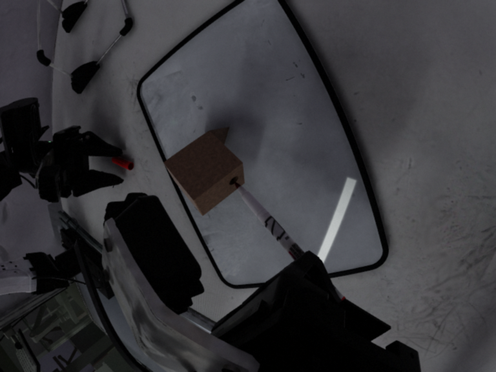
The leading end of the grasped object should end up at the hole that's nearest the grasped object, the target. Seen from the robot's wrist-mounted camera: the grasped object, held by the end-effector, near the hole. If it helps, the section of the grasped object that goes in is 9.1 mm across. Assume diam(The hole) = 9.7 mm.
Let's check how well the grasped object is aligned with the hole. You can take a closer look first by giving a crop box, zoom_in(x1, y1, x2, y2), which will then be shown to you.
zoom_in(190, 140, 290, 240)
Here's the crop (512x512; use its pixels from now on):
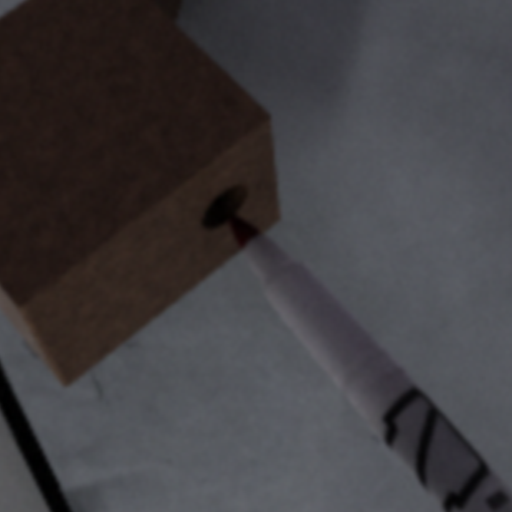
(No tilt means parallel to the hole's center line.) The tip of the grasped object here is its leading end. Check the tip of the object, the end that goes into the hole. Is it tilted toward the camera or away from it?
Away from it
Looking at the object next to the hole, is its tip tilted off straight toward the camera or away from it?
Its tip is tilted off away from the camera.
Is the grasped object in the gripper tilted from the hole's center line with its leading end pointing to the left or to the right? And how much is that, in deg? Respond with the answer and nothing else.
3 deg right
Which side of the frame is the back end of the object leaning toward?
Left
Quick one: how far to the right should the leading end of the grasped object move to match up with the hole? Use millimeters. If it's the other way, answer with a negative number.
0
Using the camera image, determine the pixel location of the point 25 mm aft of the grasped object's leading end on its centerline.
x=326, y=327
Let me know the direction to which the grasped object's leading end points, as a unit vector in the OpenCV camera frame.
[-0.60, -0.67, 0.45]
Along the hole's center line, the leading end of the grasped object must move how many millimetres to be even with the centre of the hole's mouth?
2 mm
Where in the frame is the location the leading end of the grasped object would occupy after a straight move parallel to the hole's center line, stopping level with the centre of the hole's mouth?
x=223, y=209
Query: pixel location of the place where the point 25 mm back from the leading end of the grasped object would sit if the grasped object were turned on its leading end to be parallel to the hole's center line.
x=335, y=325
